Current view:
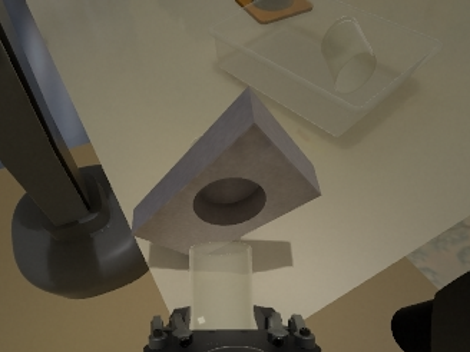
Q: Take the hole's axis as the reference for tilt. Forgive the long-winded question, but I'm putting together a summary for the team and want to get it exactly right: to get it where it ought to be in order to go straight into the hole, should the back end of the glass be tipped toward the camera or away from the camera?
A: Toward
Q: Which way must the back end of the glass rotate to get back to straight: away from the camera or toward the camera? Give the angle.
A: Toward the camera, 15°
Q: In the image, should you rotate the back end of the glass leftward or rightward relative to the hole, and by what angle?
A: Rightward, 2°
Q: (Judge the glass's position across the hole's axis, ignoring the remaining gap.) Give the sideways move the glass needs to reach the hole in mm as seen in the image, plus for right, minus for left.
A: +12 mm
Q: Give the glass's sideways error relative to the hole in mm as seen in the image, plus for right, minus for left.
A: -12 mm
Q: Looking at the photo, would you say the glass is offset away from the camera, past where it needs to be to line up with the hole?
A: Yes
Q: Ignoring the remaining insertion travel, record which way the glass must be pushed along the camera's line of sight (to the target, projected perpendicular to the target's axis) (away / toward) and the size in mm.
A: Toward, 34 mm
